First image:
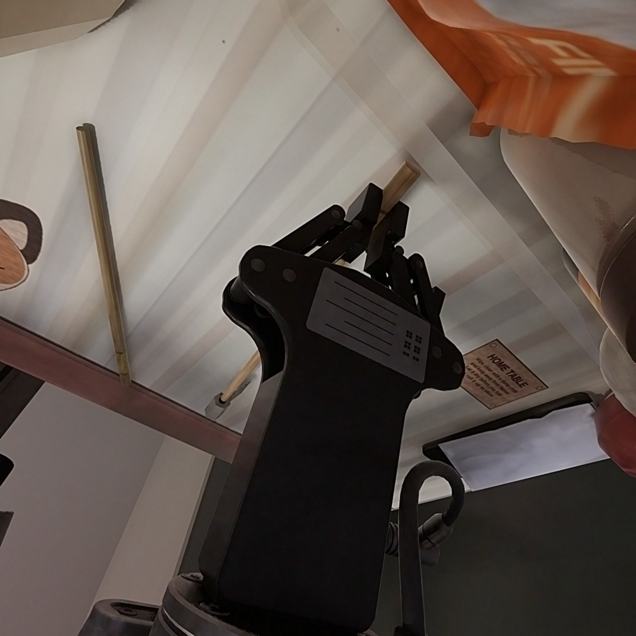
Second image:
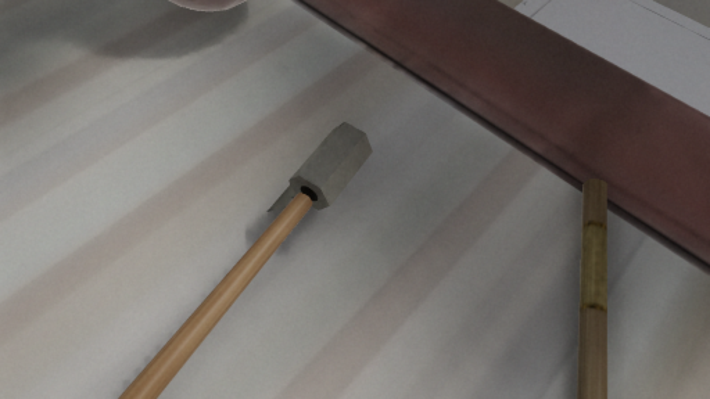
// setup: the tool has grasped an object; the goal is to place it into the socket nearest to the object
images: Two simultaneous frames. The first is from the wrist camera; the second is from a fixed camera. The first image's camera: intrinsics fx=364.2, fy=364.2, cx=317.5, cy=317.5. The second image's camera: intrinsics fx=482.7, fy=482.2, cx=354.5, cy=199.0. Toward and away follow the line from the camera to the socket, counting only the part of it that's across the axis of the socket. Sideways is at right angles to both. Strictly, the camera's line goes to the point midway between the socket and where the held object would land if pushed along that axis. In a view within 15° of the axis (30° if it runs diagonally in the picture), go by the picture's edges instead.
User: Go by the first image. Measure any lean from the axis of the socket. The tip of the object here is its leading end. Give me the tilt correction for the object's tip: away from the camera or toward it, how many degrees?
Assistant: Toward the camera, 4°
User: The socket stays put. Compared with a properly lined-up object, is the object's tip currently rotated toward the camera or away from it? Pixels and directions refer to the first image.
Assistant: The tip is rotated 4° away from the camera.
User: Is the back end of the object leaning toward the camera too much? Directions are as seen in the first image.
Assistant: Yes
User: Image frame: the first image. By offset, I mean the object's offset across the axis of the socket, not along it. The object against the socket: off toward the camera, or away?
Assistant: away
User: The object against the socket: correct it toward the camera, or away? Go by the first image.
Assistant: toward the camera
